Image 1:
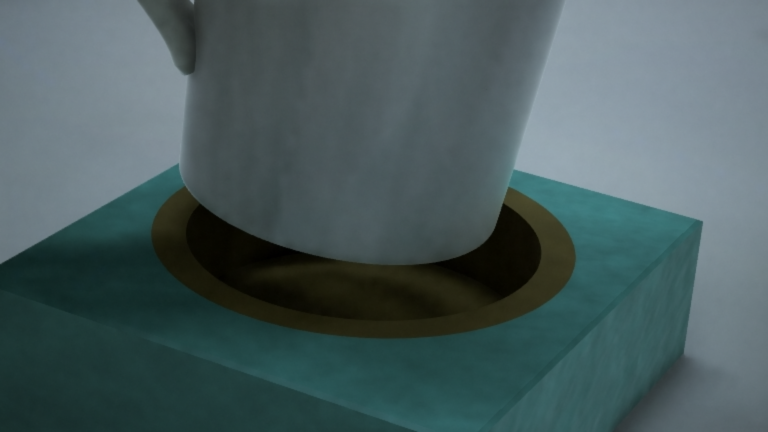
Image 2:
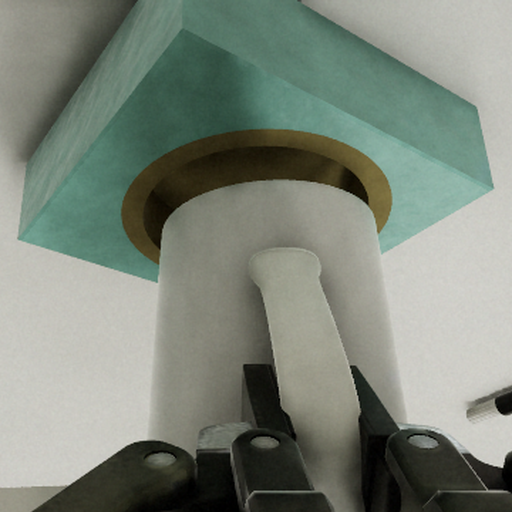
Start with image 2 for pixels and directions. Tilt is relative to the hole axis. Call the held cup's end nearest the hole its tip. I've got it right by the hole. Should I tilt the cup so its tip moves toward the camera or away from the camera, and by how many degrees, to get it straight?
Tip away from the camera, 7°

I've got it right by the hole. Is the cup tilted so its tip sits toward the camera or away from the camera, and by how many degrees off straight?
Tip toward the camera, 7°

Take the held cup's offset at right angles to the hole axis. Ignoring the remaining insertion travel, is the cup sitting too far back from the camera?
No.

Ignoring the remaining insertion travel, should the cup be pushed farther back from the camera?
Yes.

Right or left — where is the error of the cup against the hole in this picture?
Right

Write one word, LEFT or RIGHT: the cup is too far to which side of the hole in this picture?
RIGHT
